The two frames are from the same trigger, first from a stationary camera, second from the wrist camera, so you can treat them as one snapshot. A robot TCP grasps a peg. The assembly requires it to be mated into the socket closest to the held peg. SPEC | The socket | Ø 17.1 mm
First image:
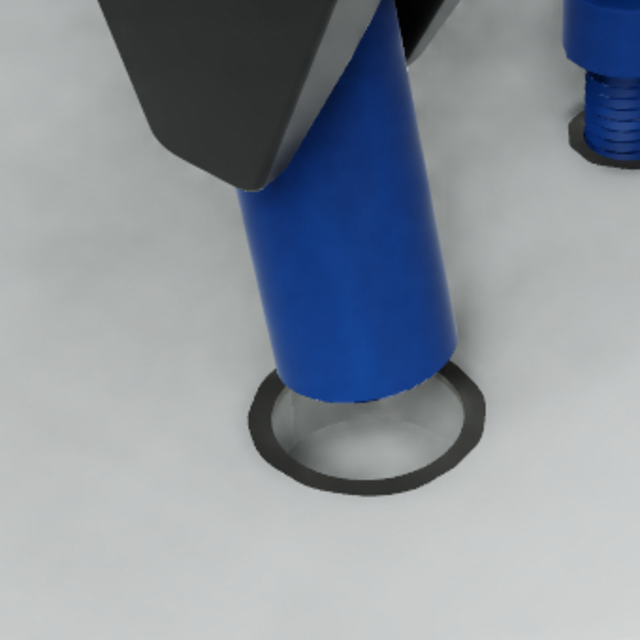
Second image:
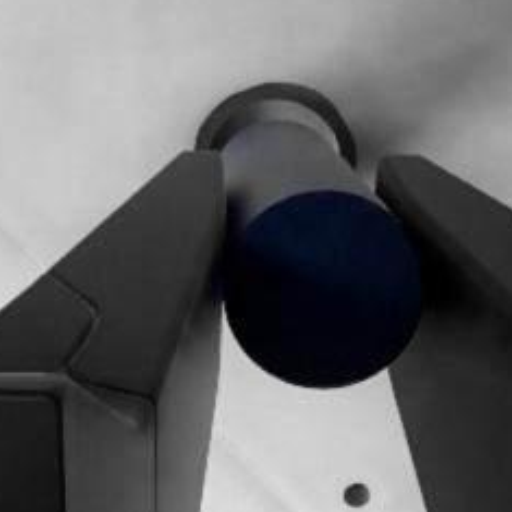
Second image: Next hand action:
Tilt the peg's tail end 3 deg left and 10 deg away from the camera, pivoting on its leading end. Then guide it straight in.
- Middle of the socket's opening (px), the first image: [367, 415]
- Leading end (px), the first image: [367, 353]
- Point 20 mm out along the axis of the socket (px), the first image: [360, 236]
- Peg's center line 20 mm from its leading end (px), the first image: [326, 157]
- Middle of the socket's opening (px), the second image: [273, 163]
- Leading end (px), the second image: [277, 184]
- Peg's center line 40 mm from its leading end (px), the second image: [312, 264]
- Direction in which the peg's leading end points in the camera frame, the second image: [-0.02, -0.11, 0.99]
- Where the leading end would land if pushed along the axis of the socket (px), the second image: [274, 165]
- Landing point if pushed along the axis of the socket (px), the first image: [370, 415]
